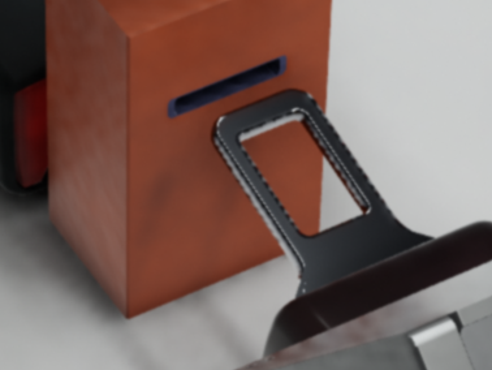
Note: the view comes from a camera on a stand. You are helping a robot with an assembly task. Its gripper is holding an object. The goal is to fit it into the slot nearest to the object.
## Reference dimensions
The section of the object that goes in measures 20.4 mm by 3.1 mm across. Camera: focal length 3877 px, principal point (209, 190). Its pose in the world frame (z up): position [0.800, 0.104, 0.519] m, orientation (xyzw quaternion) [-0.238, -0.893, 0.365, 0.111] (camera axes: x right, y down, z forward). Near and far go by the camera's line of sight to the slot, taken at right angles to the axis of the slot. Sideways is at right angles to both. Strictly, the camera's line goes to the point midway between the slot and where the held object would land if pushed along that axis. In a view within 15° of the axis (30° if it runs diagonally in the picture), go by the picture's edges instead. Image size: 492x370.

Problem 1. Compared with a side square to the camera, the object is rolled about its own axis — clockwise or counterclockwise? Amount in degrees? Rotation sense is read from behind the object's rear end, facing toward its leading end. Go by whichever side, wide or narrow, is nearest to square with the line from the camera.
Clockwise, 26 degrees
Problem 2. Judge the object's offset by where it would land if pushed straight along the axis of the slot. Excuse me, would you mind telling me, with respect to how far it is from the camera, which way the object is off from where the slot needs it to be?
Too near the camera
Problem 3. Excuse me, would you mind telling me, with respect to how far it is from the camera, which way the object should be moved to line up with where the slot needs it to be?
Farther from the camera
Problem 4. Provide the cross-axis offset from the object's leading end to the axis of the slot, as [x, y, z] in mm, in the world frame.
[0.6, 0.0, -1.6]
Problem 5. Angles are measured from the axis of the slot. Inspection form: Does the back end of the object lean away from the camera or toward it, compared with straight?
The back end leans 11° away from the camera.
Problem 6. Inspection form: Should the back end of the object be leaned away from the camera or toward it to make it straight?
The back end should be leaned 11° toward the camera.
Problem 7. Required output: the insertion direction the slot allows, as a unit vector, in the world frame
[0.00, -1.00, 0.00]
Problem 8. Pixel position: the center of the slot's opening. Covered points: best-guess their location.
(227, 86)
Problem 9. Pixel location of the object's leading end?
(252, 105)
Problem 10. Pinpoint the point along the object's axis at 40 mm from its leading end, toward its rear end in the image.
(370, 281)
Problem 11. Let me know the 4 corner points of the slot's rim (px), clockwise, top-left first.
(174, 99), (280, 57), (279, 74), (174, 116)
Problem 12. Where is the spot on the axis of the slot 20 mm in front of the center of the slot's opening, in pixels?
(286, 157)
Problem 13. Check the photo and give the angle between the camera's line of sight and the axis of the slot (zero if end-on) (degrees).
52 degrees
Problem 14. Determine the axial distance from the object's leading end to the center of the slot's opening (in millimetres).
7.5 mm
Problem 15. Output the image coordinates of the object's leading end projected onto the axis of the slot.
(249, 112)
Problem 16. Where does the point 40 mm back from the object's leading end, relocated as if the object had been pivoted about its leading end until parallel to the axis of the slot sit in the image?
(374, 250)
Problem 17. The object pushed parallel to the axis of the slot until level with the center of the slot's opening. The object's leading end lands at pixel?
(230, 79)
